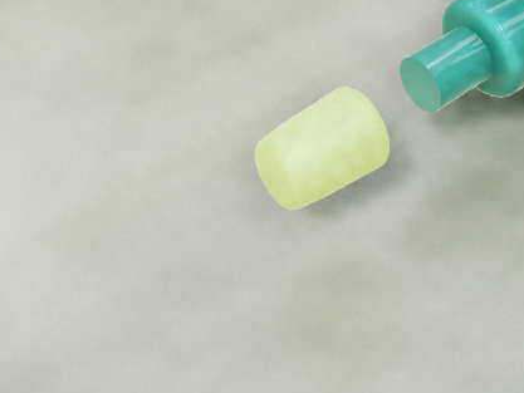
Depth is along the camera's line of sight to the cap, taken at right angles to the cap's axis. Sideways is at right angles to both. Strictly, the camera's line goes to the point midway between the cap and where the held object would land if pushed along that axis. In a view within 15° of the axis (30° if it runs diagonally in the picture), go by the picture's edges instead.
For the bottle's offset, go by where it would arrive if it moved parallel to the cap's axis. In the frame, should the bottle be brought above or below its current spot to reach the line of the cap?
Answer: Below
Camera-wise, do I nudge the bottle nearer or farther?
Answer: farther
